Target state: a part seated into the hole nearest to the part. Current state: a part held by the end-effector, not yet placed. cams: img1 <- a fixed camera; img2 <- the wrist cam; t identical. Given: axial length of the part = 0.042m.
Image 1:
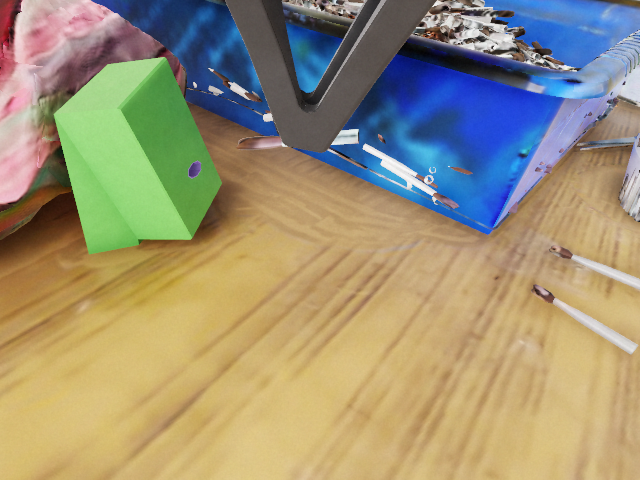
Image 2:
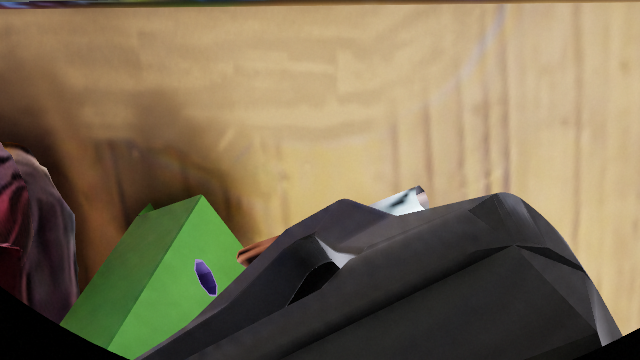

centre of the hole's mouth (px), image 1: x=194, y=169
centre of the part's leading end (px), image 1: x=236, y=144
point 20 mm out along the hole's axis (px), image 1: x=246, y=167
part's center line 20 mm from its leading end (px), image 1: x=293, y=140
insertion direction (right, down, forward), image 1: [-0.96, 0.00, 0.29]
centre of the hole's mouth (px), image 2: x=206, y=277
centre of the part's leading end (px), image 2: x=242, y=268
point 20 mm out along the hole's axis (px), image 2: x=276, y=259
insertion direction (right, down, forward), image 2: [-0.83, 0.27, 0.49]
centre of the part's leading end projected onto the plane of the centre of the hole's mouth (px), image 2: x=182, y=283
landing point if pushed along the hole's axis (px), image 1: x=193, y=146
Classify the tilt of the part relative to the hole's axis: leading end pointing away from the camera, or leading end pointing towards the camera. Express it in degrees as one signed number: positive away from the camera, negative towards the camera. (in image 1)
-5
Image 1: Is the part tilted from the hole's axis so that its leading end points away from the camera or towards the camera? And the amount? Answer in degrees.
5° towards
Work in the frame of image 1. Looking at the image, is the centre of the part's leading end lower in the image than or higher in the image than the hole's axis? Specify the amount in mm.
8 mm higher
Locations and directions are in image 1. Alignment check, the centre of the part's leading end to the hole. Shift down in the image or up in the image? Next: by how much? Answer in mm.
8 mm down
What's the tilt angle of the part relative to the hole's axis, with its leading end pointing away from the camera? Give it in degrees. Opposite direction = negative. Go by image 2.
1
